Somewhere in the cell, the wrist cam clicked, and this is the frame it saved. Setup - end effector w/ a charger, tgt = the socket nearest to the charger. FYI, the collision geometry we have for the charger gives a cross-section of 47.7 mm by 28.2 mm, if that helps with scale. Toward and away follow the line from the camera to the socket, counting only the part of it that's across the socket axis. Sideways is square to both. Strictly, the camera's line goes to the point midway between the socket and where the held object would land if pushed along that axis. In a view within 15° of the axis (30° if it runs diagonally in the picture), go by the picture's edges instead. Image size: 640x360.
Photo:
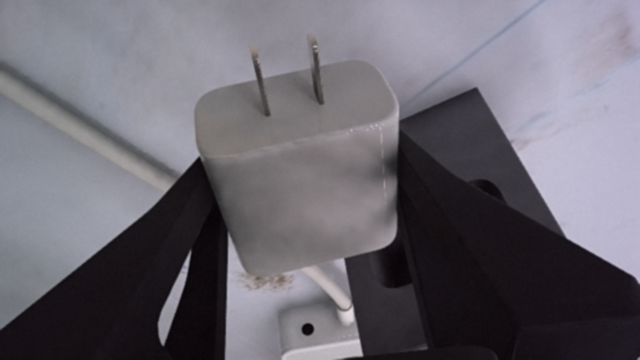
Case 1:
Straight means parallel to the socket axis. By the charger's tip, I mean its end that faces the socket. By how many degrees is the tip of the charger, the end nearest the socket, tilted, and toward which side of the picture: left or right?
19° to the left
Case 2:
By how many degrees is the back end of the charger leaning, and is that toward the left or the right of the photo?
19°, toward the right.
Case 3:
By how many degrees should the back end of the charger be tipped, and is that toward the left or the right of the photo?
19°, toward the left.
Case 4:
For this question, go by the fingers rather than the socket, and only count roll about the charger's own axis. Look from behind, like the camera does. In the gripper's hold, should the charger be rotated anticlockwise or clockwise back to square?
It should be rotated clockwise by 9 degrees.
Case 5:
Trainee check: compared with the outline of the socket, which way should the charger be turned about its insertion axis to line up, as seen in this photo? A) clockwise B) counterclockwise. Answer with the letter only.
A
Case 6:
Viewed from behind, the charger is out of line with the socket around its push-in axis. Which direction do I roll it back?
Clockwise
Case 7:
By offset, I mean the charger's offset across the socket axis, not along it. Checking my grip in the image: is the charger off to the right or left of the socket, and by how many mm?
Left, 33 mm
